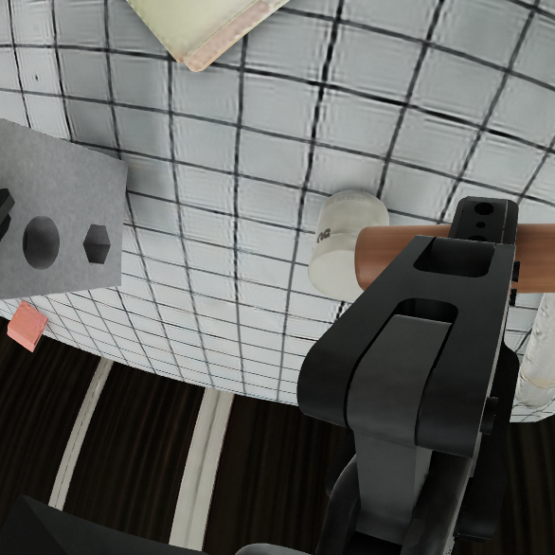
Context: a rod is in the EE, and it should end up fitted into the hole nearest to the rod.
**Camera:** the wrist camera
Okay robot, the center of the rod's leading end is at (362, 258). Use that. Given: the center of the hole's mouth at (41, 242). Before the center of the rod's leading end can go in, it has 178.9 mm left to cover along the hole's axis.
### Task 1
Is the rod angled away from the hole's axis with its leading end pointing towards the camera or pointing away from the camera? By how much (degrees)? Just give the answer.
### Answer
Away, 13.3°
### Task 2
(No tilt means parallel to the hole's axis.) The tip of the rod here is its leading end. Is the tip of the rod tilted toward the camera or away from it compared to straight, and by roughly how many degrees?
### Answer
Away from the camera, 13.3°
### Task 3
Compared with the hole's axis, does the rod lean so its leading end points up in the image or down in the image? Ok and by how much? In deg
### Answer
Down, 1.3°
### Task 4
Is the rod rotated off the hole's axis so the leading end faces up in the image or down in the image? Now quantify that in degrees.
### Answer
Down, 1.3°
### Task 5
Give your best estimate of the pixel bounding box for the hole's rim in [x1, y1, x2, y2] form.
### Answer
[22, 215, 59, 270]
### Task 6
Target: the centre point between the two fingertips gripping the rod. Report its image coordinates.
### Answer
(486, 249)
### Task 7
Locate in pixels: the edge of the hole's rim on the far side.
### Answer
(59, 244)
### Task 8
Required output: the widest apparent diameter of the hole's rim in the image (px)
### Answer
55 px
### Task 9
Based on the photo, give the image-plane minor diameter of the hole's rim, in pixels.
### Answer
37 px
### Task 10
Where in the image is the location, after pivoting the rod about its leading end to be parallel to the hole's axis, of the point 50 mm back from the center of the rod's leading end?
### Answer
(487, 261)
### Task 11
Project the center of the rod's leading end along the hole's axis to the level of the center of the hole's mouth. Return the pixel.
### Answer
(38, 238)
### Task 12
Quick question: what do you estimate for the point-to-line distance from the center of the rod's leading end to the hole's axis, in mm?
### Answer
3 mm
